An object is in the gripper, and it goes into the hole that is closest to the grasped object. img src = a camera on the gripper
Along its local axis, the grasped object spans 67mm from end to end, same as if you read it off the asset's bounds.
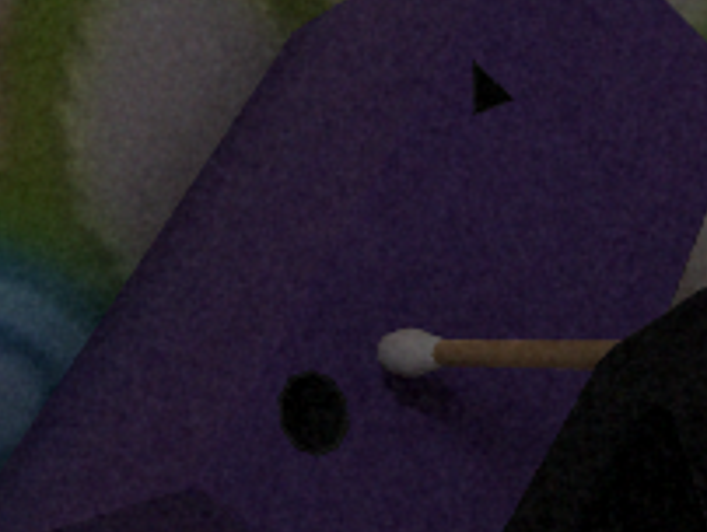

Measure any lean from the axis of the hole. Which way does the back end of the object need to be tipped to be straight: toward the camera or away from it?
The back end needs to be tipped away from the camera.

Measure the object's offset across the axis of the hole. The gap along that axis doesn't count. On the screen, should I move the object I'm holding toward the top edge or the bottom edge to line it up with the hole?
bottom

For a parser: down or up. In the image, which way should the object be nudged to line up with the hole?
down

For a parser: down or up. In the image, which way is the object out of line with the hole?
up

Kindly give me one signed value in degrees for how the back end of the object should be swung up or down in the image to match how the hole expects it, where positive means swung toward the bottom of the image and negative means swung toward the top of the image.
-10°

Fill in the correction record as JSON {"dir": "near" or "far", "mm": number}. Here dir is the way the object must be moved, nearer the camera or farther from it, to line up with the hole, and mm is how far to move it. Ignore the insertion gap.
{"dir": "near", "mm": 5.9}

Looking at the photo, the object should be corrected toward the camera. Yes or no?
Yes
